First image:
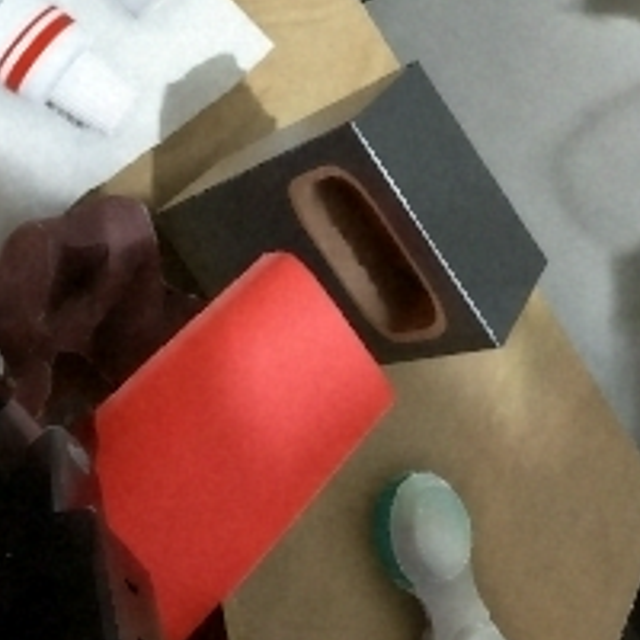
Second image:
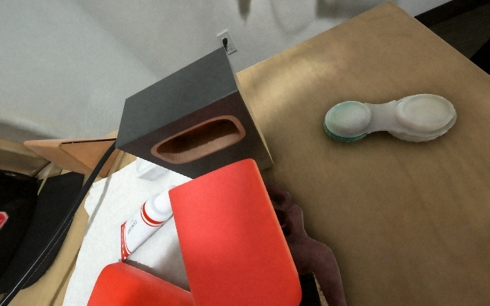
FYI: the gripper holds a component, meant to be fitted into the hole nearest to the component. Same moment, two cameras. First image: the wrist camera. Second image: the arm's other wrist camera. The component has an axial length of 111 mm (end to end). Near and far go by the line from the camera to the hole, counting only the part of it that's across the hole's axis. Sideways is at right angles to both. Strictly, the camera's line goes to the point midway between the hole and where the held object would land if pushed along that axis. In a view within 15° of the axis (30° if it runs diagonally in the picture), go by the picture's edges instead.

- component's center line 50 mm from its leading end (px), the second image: (250, 299)
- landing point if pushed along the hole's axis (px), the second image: (208, 141)
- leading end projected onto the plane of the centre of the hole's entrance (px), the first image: (371, 272)
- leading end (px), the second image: (213, 176)
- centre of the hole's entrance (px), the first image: (365, 256)
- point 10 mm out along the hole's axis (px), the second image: (201, 159)
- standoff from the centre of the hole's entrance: 19.9 mm
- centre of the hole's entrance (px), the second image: (199, 143)
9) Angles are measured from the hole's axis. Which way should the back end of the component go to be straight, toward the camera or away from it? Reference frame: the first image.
Toward the camera, by 15.2°.
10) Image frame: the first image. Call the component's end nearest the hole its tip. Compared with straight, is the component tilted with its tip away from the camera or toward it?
It's tilted with its tip toward the camera.
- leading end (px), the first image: (328, 326)
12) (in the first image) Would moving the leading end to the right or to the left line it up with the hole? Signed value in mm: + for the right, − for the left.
-3.4
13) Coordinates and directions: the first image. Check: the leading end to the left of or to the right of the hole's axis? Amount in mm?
right, 3.4 mm
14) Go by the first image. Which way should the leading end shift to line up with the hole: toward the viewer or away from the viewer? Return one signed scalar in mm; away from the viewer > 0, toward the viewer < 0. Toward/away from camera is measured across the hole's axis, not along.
-2.8
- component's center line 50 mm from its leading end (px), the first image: (151, 510)
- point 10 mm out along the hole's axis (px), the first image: (343, 282)
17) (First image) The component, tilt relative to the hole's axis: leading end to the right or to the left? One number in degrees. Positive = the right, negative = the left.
4.6
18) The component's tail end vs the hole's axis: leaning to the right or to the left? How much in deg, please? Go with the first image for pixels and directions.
left, 4.6 degrees
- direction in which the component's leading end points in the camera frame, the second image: [-0.34, -0.91, 0.24]
